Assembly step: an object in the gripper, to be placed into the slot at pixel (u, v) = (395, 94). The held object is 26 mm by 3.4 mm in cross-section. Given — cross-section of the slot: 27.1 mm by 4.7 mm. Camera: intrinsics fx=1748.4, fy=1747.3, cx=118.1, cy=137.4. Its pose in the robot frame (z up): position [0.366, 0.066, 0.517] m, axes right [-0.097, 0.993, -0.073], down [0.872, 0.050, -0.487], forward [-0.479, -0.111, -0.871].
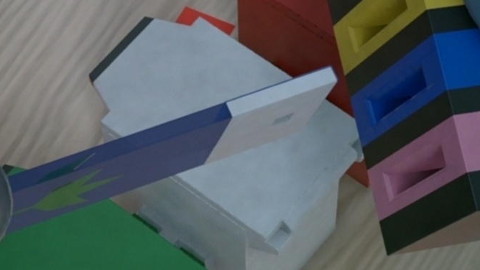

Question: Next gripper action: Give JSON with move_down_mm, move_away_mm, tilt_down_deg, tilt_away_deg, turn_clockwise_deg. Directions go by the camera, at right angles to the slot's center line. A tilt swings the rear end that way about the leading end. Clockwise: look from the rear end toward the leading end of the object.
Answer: {"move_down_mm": 1.4, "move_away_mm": 8.9, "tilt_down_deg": -10, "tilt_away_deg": 0, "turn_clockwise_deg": 7}
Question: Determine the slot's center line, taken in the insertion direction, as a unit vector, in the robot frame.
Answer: [-0.34, 0.91, -0.25]
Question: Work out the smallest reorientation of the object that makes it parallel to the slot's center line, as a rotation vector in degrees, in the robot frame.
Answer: [-4, -4, -9]
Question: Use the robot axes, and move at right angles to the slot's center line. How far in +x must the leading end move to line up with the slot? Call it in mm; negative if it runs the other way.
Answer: -2.4
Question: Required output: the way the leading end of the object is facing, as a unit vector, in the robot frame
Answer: [-0.49, 0.86, -0.16]
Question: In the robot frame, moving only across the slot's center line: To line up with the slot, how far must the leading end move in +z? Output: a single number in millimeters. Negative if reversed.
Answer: -8.0
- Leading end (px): [316, 98]
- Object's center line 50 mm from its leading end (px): [77, 181]
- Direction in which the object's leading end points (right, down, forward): [0.91, -0.31, 0.28]
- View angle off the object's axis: 67°
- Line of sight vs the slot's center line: 65°
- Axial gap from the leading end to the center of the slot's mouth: 20.6 mm
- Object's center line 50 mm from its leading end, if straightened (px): [66, 134]
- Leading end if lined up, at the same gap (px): [300, 108]
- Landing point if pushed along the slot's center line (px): [413, 85]
